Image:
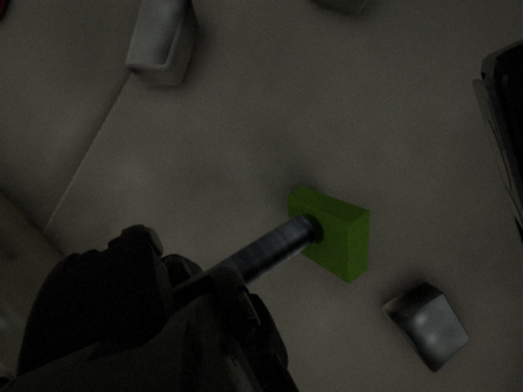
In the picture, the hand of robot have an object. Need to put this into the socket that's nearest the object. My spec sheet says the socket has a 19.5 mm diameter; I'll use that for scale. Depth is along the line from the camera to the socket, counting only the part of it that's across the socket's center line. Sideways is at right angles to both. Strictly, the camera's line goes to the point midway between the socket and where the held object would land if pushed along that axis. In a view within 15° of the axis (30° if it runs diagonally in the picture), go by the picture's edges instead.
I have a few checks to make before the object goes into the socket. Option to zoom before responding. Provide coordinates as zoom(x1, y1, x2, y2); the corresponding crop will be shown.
zoom(190, 140, 330, 280)
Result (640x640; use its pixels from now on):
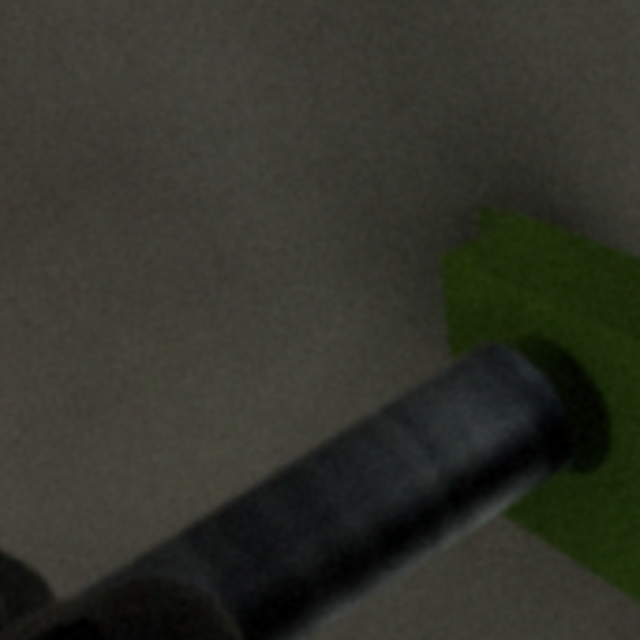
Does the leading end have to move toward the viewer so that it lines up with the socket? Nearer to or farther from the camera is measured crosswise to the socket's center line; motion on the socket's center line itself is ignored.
No
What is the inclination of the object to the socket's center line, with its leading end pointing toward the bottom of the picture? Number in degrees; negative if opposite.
-3
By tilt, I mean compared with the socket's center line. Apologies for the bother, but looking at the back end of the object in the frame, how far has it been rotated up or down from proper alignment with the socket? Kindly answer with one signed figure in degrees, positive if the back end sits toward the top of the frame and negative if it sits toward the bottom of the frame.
-3°
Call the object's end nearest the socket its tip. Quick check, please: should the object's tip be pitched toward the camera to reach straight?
No
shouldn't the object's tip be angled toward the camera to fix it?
no
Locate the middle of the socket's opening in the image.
(554, 404)
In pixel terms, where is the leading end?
(535, 397)
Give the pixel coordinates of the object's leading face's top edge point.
(497, 339)
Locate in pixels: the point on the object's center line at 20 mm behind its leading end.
(409, 477)
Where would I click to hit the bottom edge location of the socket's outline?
(594, 471)
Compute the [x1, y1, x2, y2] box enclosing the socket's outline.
[502, 335, 610, 472]
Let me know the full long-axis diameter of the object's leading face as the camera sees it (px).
139
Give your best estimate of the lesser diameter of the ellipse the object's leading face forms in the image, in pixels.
55
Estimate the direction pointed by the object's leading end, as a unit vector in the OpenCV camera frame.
[0.83, -0.46, 0.32]
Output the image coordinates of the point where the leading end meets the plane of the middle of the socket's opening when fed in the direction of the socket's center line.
(555, 386)
